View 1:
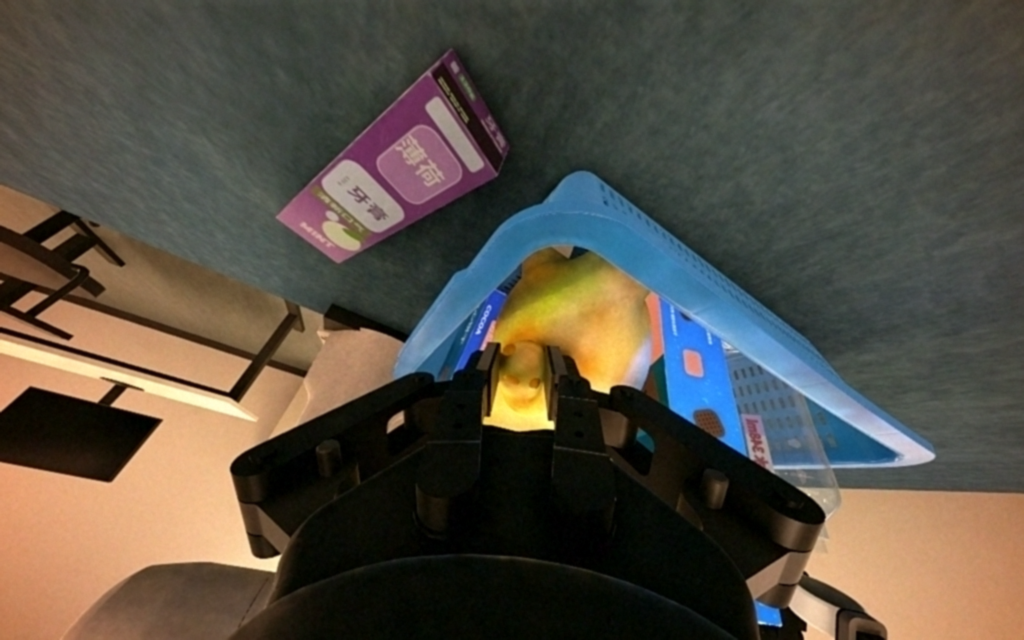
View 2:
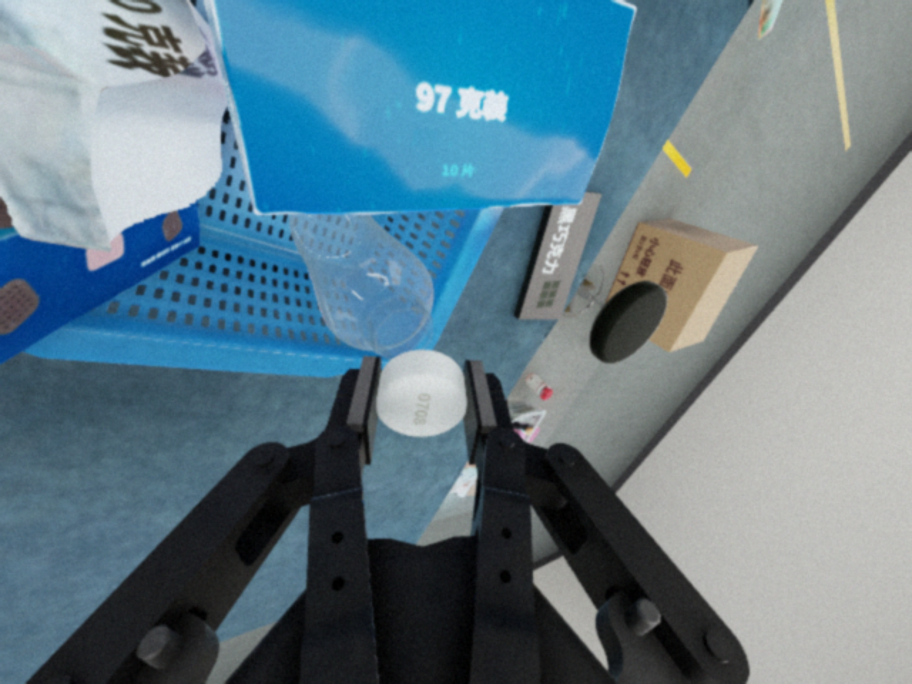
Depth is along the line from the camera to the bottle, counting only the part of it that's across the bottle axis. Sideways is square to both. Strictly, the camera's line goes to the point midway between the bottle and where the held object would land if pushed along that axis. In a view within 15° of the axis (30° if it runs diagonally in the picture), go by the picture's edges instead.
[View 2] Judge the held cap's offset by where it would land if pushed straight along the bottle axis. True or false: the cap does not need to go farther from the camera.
True
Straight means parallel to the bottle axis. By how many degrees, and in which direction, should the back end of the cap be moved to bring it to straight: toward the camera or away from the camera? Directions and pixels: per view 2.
10°, away from the camera
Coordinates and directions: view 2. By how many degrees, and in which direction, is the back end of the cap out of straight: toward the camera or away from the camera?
10°, toward the camera
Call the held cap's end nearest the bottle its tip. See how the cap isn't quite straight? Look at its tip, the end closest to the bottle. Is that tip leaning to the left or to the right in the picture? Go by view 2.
Right
